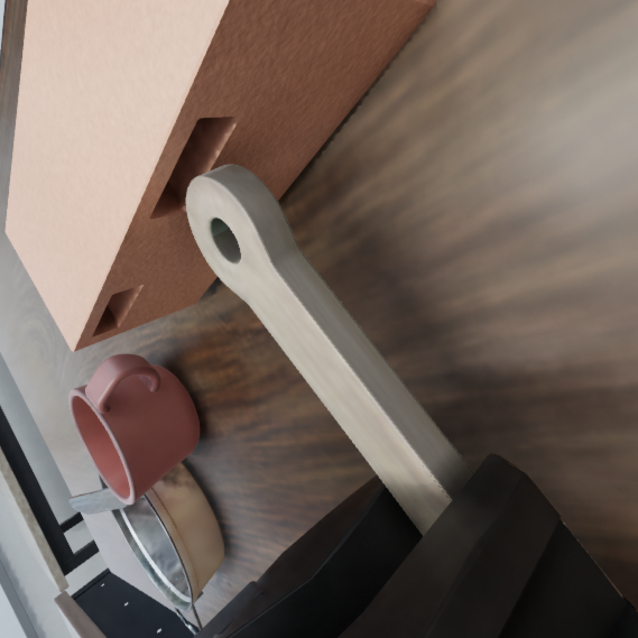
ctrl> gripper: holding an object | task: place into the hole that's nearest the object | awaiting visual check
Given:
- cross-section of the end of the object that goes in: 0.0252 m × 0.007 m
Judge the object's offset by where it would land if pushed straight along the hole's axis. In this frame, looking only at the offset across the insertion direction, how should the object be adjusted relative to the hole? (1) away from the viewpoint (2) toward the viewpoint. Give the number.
2

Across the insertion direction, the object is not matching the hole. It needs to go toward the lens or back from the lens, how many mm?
Toward the lens, 2.5 mm.

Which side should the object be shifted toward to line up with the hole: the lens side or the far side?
the lens side

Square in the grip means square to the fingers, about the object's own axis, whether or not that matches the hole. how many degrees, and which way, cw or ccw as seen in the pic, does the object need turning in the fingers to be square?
3° ccw

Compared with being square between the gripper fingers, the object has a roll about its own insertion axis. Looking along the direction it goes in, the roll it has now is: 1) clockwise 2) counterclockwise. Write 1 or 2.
1

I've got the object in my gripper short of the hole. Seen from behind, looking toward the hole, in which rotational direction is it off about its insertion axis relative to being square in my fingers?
Clockwise

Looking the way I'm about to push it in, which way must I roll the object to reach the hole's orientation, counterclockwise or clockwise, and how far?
Clockwise, 15°.

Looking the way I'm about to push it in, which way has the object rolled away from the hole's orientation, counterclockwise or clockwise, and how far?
Counterclockwise, 15°.

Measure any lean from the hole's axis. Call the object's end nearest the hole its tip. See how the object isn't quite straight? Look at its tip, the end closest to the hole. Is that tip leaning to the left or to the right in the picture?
Left

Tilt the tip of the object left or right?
Right
